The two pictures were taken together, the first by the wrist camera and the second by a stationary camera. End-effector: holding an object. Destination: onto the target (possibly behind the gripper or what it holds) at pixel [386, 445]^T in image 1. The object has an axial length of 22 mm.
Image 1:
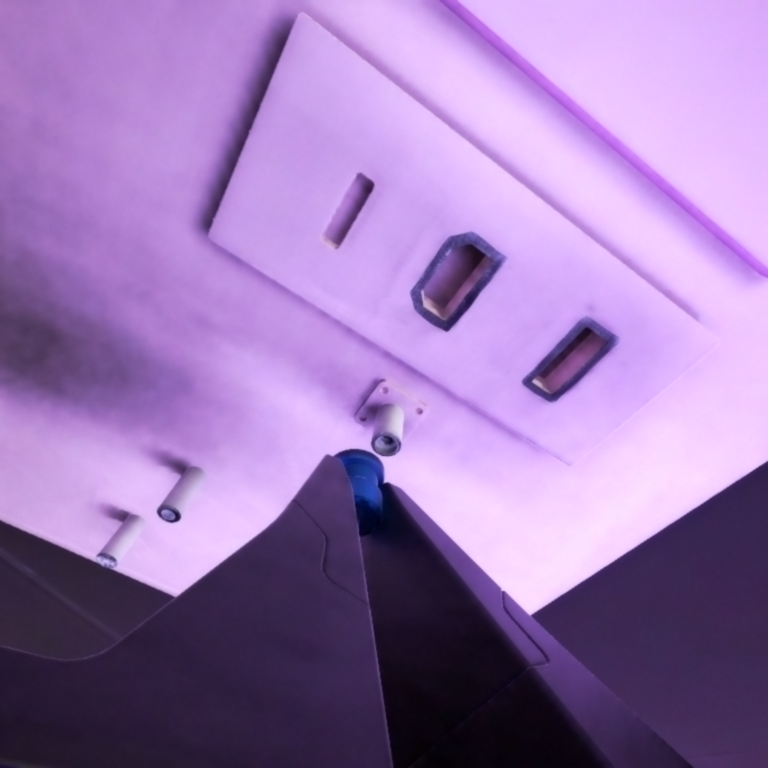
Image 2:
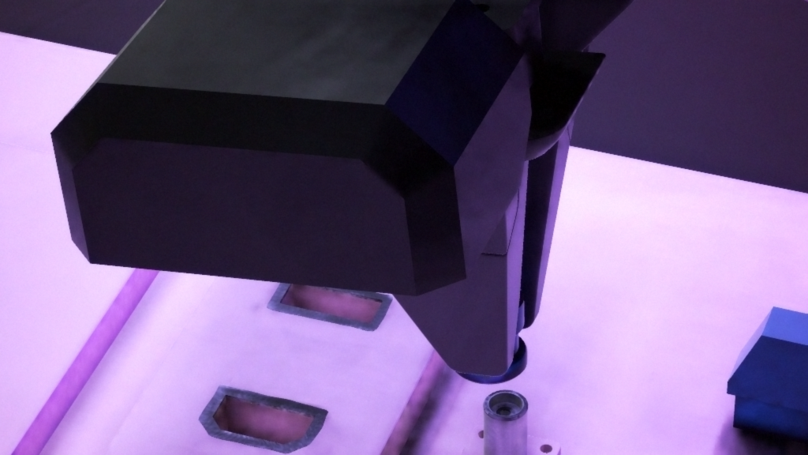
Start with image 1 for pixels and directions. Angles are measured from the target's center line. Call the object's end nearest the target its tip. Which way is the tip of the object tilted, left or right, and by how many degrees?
Left, 6 degrees
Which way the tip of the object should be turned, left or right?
It should be turned to the right.
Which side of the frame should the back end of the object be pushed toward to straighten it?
Left
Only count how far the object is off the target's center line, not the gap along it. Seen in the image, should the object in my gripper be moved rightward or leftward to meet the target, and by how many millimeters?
Rightward, 6.5 mm
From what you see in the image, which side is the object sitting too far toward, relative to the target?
The left
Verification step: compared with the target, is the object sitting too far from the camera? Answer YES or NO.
NO
